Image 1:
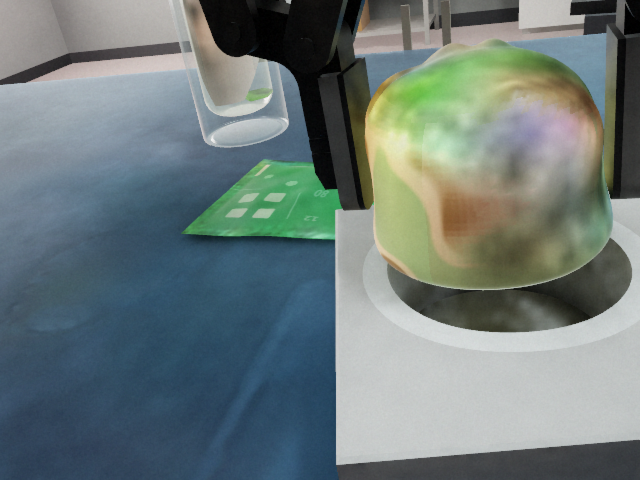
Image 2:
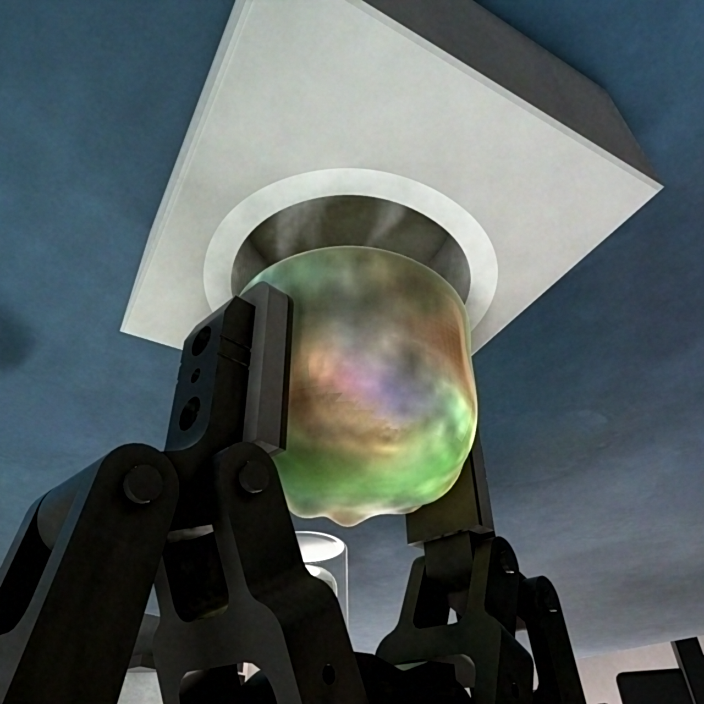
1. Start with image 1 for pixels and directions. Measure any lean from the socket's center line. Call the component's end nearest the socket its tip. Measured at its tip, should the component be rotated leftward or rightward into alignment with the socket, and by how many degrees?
Leftward, 2.9°
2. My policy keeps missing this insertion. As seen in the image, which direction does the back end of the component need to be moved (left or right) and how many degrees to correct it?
Right, 2.9 degrees
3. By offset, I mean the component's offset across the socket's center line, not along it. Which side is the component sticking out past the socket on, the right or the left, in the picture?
left
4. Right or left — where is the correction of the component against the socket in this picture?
Right
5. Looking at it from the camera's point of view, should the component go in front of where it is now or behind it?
front
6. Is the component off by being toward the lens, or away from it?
Away from the lens, 5 mm.
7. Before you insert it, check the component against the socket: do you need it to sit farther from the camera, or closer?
Closer
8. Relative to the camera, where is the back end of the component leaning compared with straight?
Away from the camera
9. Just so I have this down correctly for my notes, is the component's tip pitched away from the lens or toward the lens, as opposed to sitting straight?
Toward
